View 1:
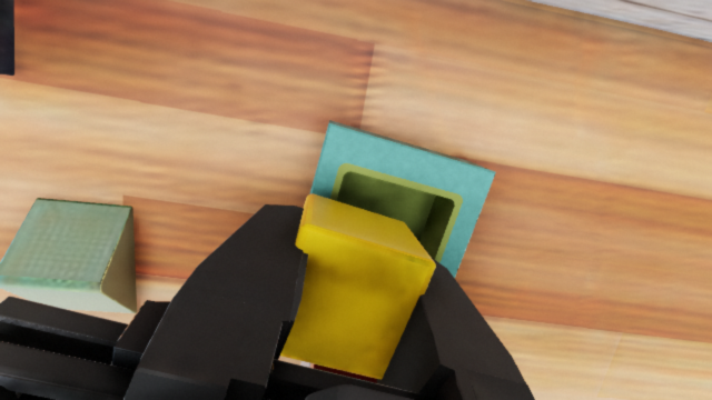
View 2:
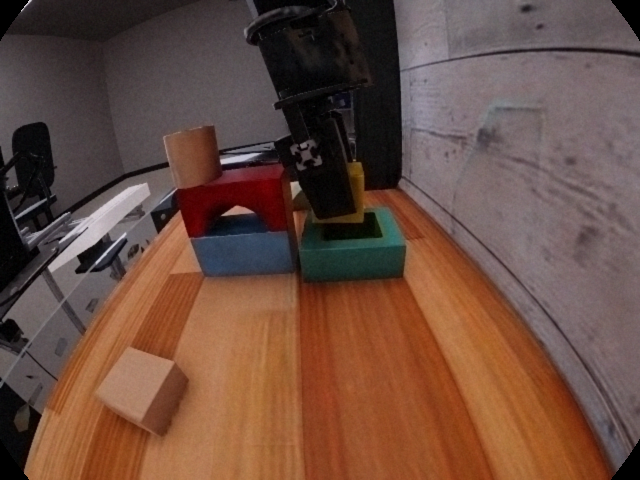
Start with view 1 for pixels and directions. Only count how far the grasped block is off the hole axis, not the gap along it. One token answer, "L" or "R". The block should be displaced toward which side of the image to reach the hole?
R

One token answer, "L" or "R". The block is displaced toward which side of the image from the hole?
L

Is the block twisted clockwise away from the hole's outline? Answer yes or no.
Yes

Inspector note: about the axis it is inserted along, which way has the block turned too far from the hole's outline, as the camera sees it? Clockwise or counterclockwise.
clockwise

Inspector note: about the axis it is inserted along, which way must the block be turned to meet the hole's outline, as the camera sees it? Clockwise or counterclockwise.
counterclockwise
